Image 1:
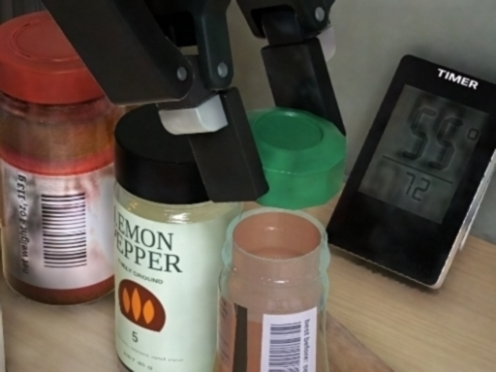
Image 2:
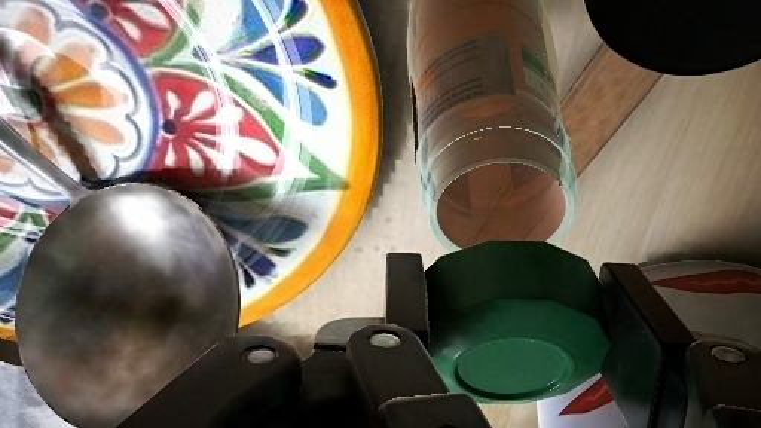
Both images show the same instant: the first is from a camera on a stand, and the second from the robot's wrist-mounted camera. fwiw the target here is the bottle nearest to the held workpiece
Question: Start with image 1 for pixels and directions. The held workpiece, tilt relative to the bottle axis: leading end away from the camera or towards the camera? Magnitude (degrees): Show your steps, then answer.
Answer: Leading end at (282, 174)
10 mm back along its center line: (286, 149)
If it were straight, that would be at (283, 148)
The difference has a component of 0.6 px towards the camera
At about 1.54 px/mm, that's 0.6 / 1.54 = 0.4 mm
Its tail end leans asin(0.4 / 10) = 2° that way, so its leading end points away from the camera
So: Away, 2°
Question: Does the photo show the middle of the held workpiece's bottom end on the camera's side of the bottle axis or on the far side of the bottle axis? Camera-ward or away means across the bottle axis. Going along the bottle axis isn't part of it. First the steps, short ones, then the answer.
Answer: Image 1: leading end at (282, 174), bottle at (276, 233)
Image 2: leading end at (503, 300), bottle at (501, 214)
Let g be the gap along the axis, d the offset away from image 1's camera, and s the offset to the right in image 1
s ≈ 0.9 mm
In image 1 it looks 19.8 mm out along the axis: 0.83 g + 0.55 d = 19.8
In image 2 it looks -1.8 mm across the axis (right is positive): 0.94 d + 0.35 s = -1.8
Solving: g = 25.3 mm, d = -2.3 mm
So: Camera's side
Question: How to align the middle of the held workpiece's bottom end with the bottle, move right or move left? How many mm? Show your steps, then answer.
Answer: Leading end at (282, 174), bottle at (276, 233)
Gap along the axis ≈ 25.2 mm
Pushed straight on, it lands at (279, 237)
Its miss has a component of 2.6 px right
Scale that way ≈ 2.92 px/mm
Offset = 2.6 / 2.92 = 0.9 mm
So: Left, 0.9 mm
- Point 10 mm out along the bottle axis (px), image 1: (278, 208)
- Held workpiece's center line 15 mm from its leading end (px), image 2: (510, 360)
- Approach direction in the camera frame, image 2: [0.03, -0.67, 0.74]
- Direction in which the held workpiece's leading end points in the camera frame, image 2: [0.02, -0.74, 0.67]
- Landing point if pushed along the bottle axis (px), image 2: (494, 220)
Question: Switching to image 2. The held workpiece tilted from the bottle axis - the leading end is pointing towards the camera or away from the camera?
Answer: Towards
